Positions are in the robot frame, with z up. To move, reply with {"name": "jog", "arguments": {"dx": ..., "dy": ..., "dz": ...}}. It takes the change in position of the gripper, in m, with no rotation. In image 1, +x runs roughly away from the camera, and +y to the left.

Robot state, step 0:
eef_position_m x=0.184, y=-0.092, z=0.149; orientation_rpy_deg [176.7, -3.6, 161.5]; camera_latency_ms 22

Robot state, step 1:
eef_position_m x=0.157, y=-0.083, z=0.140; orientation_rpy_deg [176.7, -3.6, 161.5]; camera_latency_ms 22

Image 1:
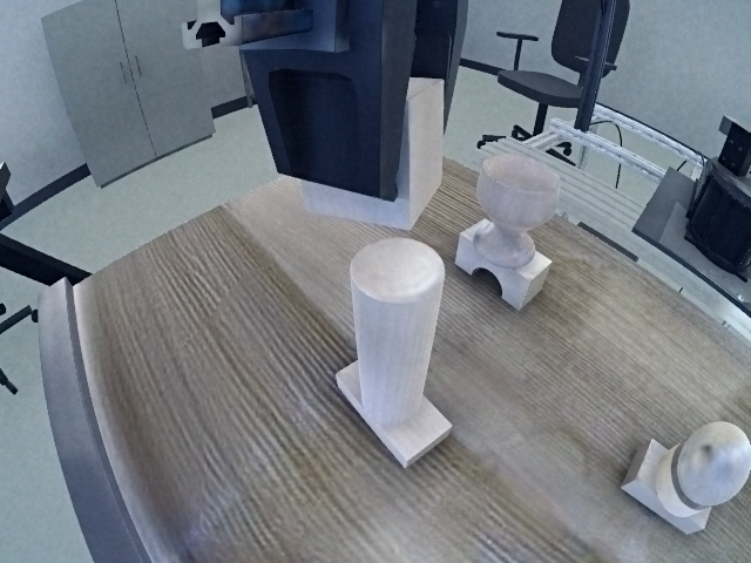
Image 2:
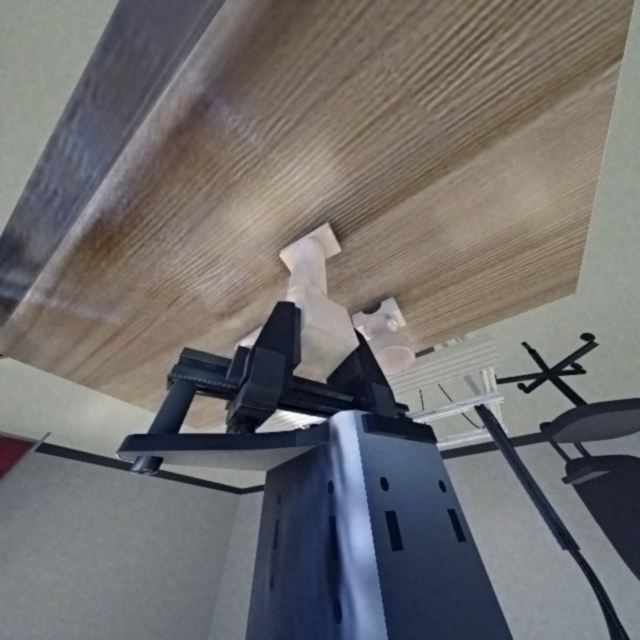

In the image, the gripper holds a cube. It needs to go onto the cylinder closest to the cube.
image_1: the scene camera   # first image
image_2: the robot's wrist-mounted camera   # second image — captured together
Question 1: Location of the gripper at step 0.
x=0.184, y=-0.092, z=0.149
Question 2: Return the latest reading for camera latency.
22 ms
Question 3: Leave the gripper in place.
{"name": "jog", "arguments": {"dx": 0.000, "dy": 0.000, "dz": 0.000}}
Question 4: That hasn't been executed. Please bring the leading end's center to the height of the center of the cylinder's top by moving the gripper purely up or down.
{"name": "jog", "arguments": {"dx": 0.000, "dy": 0.000, "dz": -0.023}}
